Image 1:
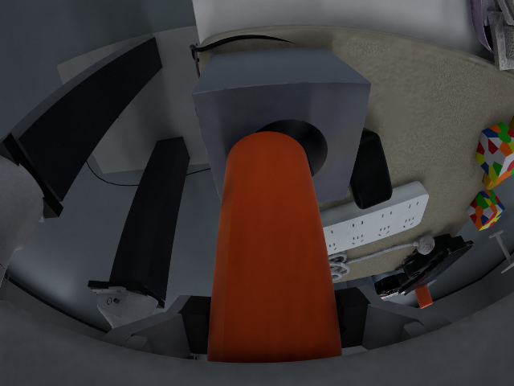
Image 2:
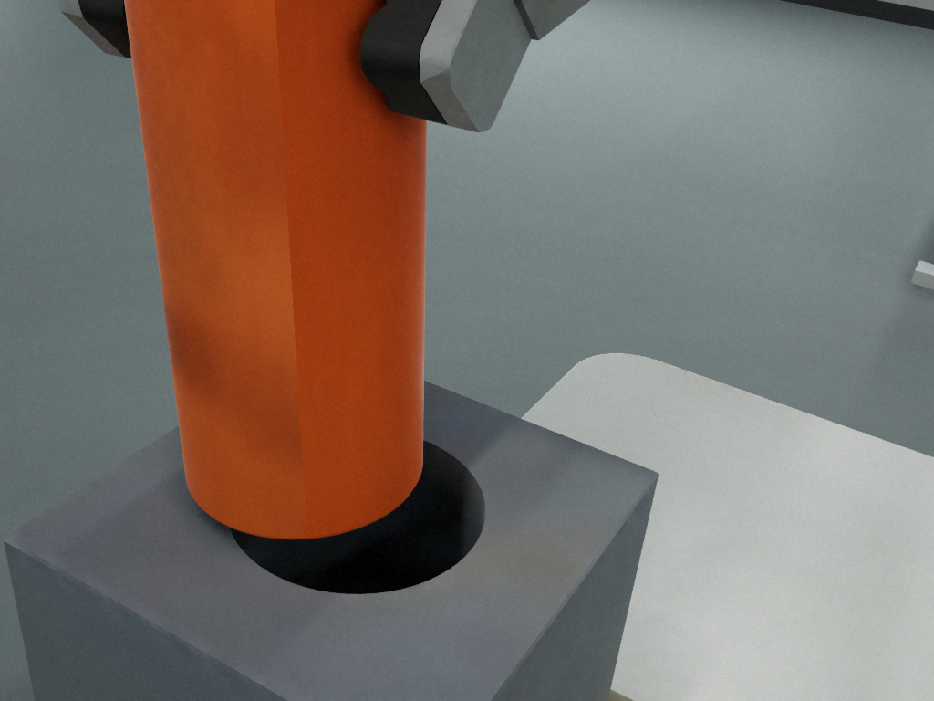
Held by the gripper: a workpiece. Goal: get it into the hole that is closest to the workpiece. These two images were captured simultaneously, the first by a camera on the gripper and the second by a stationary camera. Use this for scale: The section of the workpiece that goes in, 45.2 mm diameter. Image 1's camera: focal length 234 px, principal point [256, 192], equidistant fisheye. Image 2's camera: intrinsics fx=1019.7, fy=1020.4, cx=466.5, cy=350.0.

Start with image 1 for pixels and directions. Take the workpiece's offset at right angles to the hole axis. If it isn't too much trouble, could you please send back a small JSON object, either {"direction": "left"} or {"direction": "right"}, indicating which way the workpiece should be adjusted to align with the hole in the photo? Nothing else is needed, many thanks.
{"direction": "right"}

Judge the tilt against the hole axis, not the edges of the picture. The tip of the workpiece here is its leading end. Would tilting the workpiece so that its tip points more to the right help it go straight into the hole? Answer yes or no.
no

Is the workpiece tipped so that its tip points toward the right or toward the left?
Its tip points toward the right.

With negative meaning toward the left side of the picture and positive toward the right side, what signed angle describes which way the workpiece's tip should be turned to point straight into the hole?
-4°
